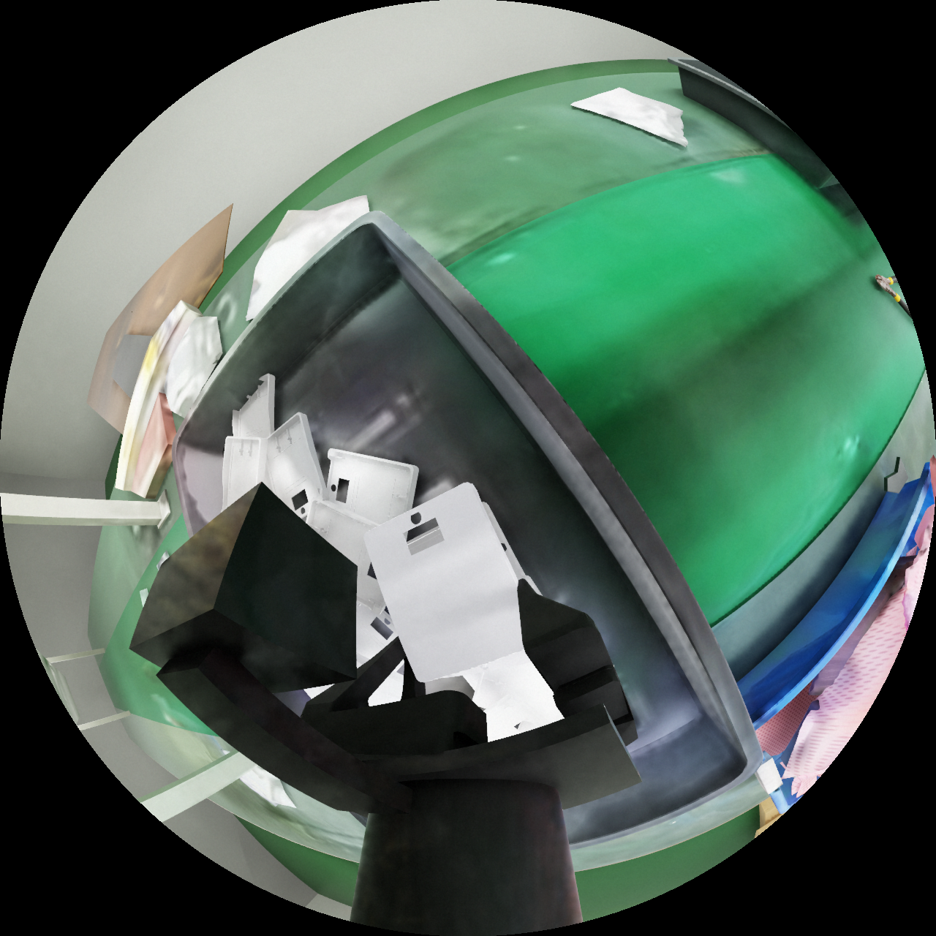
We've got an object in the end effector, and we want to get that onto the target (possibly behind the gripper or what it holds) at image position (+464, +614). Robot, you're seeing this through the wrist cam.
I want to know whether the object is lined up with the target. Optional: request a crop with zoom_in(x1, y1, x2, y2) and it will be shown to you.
zoom_in(270, 320, 680, 730)
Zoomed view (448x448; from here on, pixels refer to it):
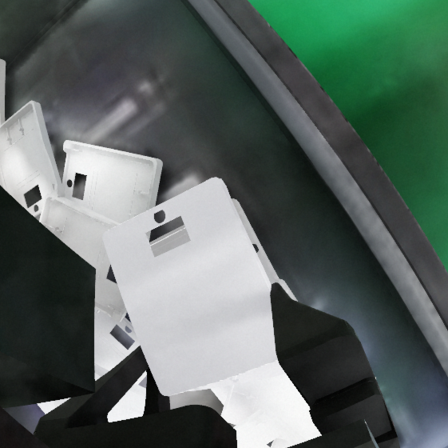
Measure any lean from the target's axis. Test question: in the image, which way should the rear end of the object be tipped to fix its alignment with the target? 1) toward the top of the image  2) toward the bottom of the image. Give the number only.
2
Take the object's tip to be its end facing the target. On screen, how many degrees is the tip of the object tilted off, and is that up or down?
11.9°, down
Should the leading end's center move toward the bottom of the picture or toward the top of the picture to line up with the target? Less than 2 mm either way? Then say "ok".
down
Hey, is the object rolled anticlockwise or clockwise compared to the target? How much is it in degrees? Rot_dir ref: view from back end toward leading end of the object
anticlockwise, 7.1°
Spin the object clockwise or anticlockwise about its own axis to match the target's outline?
clockwise
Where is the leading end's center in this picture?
[195, 290]
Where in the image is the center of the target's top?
[212, 321]
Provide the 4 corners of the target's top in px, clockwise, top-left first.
[137, 265], [243, 231], [292, 373], [186, 392]
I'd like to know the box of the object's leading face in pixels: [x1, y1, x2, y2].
[110, 179, 299, 392]
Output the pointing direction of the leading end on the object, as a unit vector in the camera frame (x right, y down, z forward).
[0.26, 0.28, 0.92]
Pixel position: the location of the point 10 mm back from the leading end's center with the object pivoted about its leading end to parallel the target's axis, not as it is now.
[188, 295]
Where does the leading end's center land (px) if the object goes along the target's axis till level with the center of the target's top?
[214, 275]
